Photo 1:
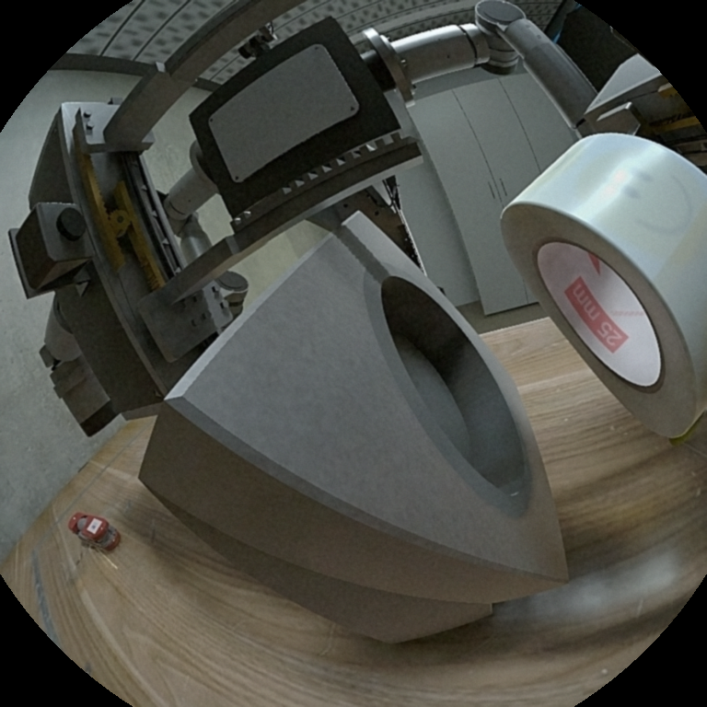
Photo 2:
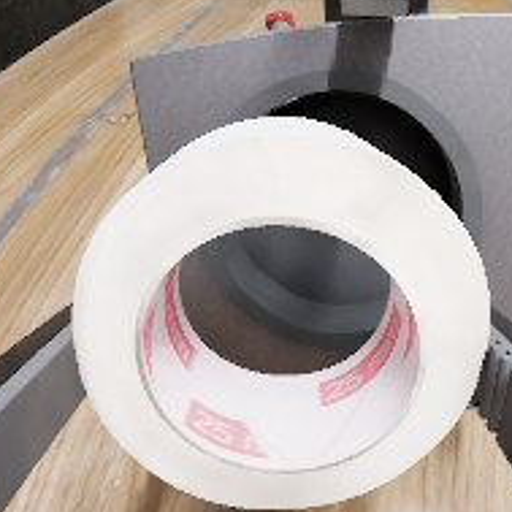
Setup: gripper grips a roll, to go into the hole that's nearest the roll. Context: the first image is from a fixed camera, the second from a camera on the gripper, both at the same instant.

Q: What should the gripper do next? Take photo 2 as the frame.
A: Tilt the roll's tail end 9° left and 3° farther from the camera, pivoting on its leading end. Move the roll 7.2 mm right and 6.6 mm closer to the camera. Then guide it straight in.
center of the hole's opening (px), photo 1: [467, 375]
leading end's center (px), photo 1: [591, 329]
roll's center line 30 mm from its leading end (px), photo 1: [657, 255]
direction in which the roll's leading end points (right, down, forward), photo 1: [-0.69, 0.63, 0.36]
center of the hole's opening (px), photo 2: [334, 220]
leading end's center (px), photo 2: [277, 284]
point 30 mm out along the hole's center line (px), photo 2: [323, 261]
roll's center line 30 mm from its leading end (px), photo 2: [275, 364]
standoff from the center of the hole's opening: 33.9 mm
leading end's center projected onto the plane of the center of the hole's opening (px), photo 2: [301, 233]
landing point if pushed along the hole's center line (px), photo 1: [478, 405]
